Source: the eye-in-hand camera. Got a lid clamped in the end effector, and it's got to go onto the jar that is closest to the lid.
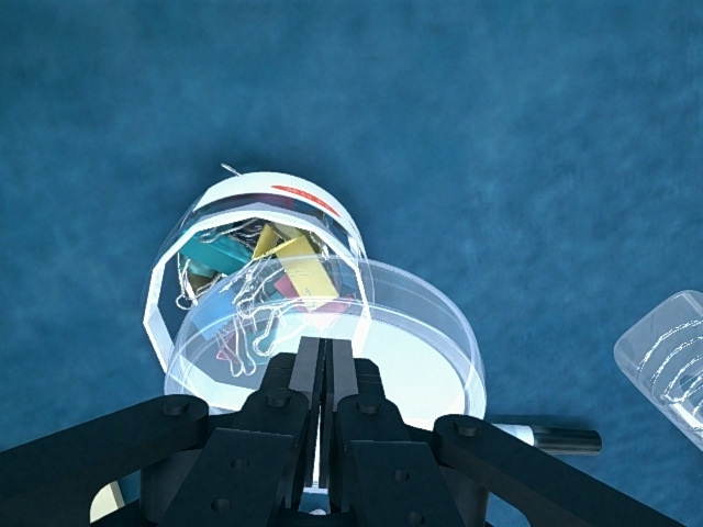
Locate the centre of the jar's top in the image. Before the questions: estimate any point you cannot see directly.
(259, 321)
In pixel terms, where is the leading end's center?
(328, 368)
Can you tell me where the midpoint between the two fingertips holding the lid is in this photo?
(322, 382)
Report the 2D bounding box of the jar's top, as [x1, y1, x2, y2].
[146, 216, 368, 413]
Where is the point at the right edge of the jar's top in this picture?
(370, 327)
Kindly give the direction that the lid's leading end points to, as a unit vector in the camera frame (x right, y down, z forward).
[0.02, -0.64, 0.77]
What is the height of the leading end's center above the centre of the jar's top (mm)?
42.5 mm
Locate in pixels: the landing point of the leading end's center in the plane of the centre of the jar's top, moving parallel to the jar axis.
(324, 313)
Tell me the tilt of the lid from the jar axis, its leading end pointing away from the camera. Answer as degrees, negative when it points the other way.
-18.6
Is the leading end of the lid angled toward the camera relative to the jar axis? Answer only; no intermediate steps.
Yes
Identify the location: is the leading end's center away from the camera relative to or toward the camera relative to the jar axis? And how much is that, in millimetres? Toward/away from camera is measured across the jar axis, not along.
Toward, 5.7 mm
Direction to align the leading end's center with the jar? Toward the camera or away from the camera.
Away
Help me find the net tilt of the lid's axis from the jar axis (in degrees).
19.0°
